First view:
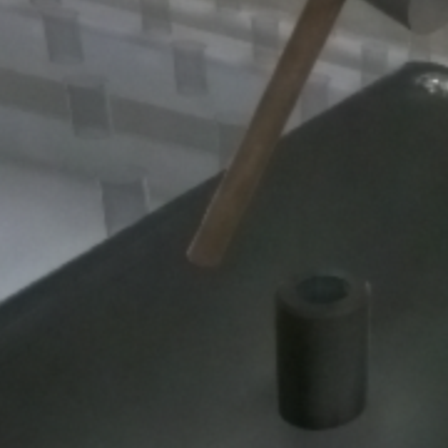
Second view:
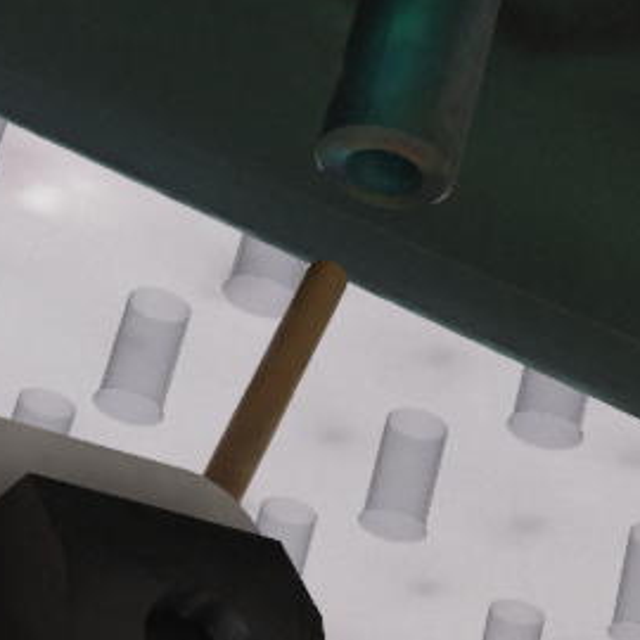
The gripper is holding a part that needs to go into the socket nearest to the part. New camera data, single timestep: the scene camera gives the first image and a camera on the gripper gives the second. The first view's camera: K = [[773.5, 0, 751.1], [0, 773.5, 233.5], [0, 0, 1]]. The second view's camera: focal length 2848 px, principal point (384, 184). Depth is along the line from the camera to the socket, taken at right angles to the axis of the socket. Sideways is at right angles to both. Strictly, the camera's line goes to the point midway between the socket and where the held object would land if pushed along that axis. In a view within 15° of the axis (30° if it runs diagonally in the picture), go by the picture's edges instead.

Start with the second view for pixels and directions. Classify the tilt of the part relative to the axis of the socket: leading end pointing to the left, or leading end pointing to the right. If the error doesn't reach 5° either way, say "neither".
Right

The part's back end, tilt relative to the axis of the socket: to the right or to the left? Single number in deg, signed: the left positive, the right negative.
7

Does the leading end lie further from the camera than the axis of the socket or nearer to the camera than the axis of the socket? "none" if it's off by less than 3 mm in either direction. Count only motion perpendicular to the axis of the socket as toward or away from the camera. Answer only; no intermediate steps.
Further

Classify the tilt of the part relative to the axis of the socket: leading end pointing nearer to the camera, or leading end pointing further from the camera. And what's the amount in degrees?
21° further

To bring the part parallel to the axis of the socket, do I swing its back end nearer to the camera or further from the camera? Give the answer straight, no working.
Further
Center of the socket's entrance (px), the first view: (323, 289)
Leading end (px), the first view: (202, 260)
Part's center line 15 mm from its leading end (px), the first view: (271, 116)
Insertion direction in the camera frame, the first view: [-0.25, 0.86, 0.46]
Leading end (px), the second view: (328, 274)
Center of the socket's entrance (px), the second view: (383, 172)
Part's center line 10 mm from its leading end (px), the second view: (277, 377)
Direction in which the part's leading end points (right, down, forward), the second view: [0.27, -0.54, 0.79]
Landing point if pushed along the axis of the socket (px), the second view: (334, 251)
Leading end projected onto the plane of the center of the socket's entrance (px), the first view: (203, 274)
